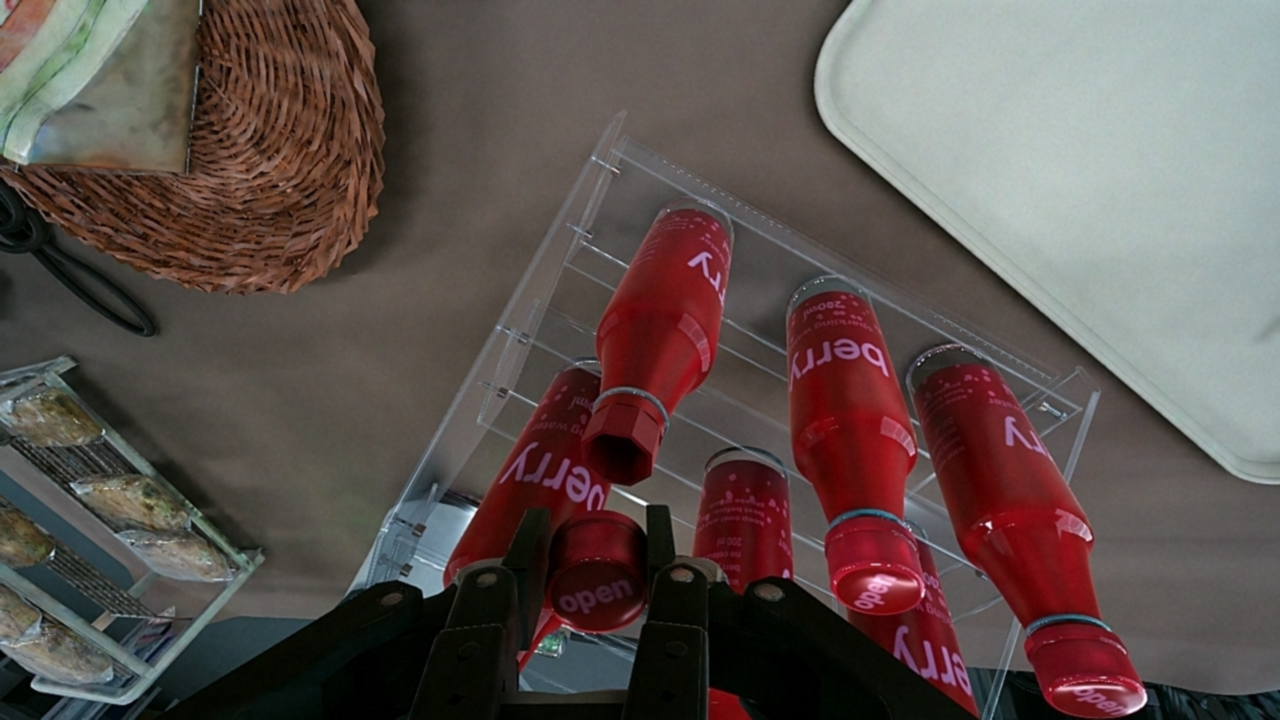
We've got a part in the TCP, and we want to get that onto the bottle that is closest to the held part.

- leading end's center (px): (600, 550)
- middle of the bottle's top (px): (615, 459)
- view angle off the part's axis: 42°
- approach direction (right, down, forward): [0.21, -0.56, 0.80]
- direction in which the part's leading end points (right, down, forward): [-0.02, -0.37, 0.93]
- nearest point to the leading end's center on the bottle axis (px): (597, 510)

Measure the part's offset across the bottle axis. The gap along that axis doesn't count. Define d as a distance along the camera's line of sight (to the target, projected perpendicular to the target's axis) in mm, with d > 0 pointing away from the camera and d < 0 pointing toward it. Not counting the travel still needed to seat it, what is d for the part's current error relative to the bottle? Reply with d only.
17

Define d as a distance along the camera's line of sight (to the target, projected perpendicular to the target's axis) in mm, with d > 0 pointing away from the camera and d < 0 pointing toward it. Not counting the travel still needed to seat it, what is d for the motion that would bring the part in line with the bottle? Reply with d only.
-17

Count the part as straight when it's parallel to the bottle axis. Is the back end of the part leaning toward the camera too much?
Yes

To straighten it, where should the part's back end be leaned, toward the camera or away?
It should be leaned away from the camera.

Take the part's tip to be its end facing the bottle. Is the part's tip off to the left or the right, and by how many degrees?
The left, 10°

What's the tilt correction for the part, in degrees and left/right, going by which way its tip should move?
10° right
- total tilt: 19°
